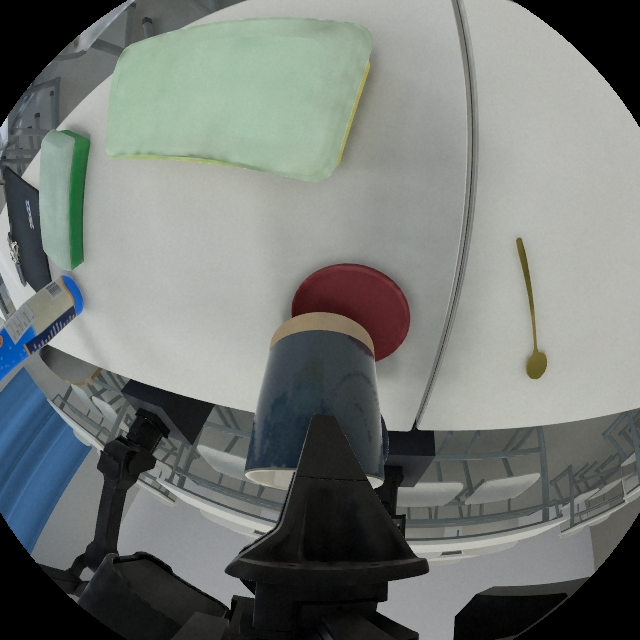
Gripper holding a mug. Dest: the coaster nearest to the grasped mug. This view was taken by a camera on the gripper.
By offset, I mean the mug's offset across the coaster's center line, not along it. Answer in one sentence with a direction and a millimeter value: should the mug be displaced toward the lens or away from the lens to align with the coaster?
It should be displaced 22.2 mm toward the lens.
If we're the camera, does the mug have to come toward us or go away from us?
toward us
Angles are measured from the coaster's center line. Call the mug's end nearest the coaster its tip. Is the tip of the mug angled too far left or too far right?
Too far left
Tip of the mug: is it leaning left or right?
Left.
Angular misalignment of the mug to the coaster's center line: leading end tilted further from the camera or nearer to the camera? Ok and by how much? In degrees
nearer, 7 deg
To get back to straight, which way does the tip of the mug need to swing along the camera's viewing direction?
Away from the camera
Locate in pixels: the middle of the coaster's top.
(349, 322)
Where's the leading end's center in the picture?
(322, 346)
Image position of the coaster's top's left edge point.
(290, 307)
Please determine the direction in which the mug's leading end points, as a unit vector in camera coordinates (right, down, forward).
[0.05, -0.69, 0.72]
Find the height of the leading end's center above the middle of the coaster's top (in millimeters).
9.3 mm
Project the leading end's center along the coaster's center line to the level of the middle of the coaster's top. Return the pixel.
(324, 339)
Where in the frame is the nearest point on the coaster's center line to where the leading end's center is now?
(347, 329)
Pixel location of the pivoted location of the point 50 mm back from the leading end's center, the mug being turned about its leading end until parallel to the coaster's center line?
(306, 397)
